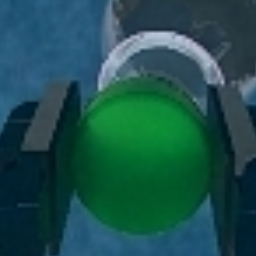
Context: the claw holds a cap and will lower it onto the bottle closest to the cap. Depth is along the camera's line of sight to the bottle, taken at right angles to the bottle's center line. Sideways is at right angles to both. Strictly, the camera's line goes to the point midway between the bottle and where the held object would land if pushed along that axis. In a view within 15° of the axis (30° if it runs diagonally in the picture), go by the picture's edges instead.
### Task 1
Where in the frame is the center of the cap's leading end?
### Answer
(142, 143)

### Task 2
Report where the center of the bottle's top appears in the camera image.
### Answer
(149, 119)

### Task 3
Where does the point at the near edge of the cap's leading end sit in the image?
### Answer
(168, 81)

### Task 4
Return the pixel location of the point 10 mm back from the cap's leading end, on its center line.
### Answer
(141, 156)

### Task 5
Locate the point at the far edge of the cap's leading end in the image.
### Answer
(116, 205)

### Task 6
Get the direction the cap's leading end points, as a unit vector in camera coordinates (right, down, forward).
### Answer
[0.04, -0.06, 1.00]

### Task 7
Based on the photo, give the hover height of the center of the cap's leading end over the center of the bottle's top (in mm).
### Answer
7 mm

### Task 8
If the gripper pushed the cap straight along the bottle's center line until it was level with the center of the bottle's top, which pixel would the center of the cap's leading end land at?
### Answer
(147, 130)

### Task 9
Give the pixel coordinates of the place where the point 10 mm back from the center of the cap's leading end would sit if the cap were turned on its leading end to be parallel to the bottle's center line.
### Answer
(133, 164)

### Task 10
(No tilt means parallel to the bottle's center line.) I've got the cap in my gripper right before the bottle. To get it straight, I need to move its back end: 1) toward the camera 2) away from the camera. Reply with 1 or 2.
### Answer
2

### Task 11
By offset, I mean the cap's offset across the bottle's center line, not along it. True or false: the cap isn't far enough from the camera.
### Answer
False

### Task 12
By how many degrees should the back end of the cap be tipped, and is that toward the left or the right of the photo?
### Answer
5°, toward the left.

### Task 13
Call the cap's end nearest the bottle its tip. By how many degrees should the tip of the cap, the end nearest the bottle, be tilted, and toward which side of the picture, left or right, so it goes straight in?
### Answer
5° to the right
